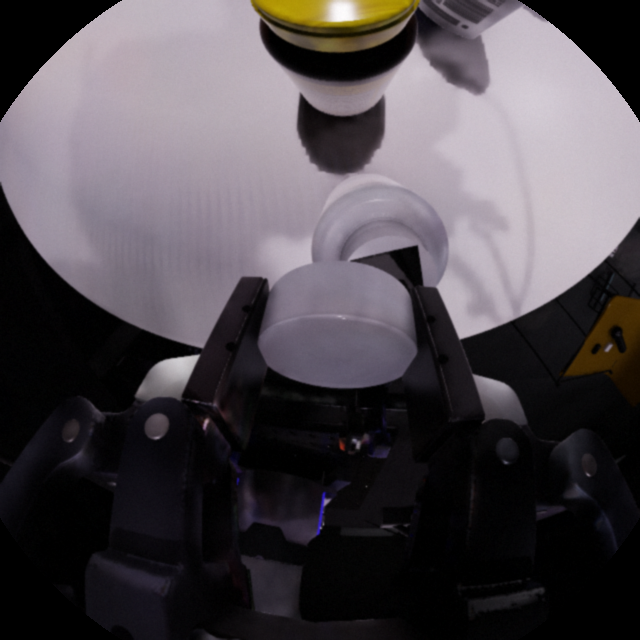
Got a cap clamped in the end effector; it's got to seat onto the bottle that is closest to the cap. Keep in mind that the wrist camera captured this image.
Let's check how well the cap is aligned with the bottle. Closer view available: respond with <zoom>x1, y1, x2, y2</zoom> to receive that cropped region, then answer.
<zoom>200, 140, 500, 440</zoom>
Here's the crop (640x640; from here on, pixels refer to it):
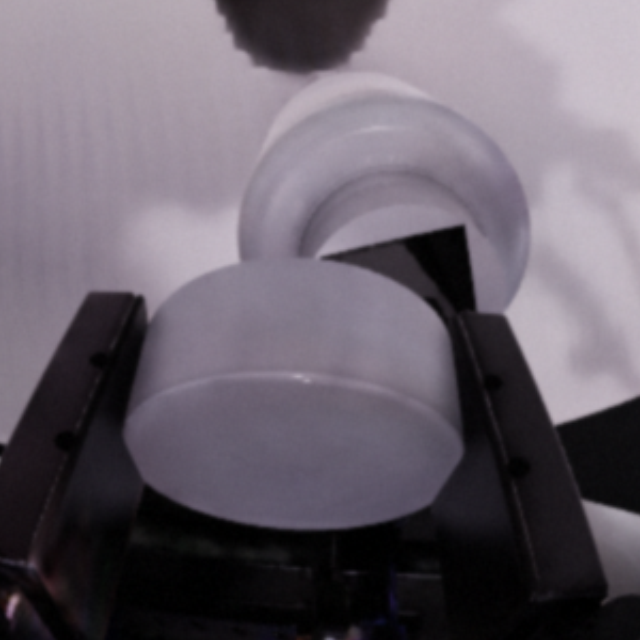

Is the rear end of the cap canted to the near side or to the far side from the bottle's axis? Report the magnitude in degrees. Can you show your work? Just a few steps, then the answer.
If it were straight, the cap would be seen about 34° from end-on
It's seen about 55° from end-on
Its rear end leans 55 - 34 = 21° to the far side, so its leading end points to the near side
=> Far side, 21°

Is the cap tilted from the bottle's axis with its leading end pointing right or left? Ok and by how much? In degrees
Right, 4°
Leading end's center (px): [298, 371]
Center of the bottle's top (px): [406, 304]
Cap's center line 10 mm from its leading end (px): [293, 440]
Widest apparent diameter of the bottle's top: 204 px
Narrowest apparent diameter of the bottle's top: 181 px
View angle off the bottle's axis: 29°
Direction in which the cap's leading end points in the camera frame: [0.09, -0.83, 0.55]
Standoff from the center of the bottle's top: 14.5 mm
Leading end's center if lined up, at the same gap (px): [421, 358]
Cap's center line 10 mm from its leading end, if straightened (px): [295, 421]
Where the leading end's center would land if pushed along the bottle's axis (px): [300, 316]
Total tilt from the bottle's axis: 20°
